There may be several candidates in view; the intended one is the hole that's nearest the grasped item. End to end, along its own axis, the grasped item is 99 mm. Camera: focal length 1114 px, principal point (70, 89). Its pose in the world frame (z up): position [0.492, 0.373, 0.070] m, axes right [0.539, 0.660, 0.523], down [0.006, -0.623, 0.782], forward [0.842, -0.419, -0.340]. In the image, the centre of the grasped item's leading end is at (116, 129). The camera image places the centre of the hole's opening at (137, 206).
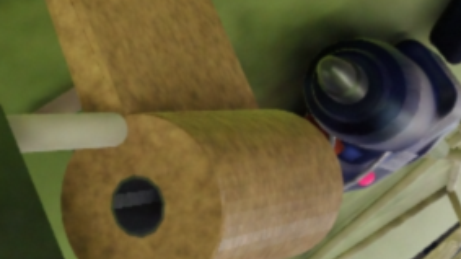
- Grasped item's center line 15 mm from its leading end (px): (39, 132)
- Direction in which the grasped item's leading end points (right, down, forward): [0.62, 0.00, 0.78]
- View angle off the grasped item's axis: 36°
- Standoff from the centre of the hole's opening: 2 mm
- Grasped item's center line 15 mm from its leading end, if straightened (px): (49, 132)
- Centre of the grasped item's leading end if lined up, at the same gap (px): (130, 207)
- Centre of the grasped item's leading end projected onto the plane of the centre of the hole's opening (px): (123, 129)
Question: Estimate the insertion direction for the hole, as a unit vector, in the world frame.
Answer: [1.00, 0.00, 0.00]
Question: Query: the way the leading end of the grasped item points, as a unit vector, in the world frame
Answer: [0.99, 0.08, 0.06]
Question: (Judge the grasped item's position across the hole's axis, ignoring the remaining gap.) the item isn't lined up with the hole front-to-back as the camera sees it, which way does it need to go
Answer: forward, toward the camera
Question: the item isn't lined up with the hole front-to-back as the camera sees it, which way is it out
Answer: back, away from the camera
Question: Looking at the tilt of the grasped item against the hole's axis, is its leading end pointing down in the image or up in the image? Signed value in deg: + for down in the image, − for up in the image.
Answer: 1
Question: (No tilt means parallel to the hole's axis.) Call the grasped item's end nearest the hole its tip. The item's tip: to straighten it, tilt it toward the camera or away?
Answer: Away, by 6°.
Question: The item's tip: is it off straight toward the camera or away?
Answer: Toward, by 6°.
